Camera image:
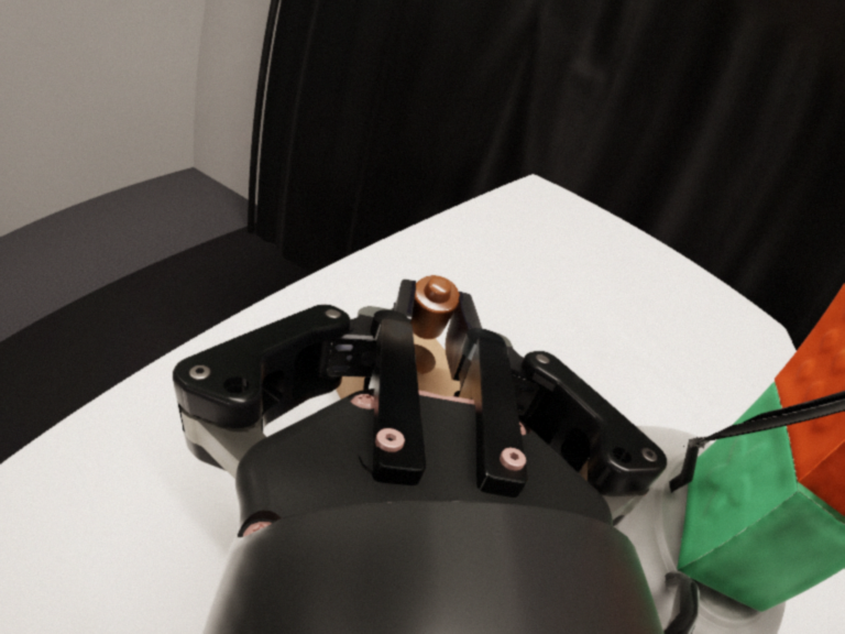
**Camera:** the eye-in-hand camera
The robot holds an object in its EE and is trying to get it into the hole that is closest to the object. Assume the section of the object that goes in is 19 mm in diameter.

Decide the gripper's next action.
Tilt the object's back end 17.4 degrees away from the camera, pivoting on its leading end. Then push it straight in.
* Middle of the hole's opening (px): (415, 358)
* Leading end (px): (426, 324)
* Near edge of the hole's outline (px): (410, 372)
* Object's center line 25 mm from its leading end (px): (437, 291)
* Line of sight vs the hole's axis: 46.4 degrees
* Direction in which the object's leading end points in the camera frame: [-0.17, 0.55, 0.82]
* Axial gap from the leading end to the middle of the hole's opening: 0.0230 m
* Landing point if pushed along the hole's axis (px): (415, 358)
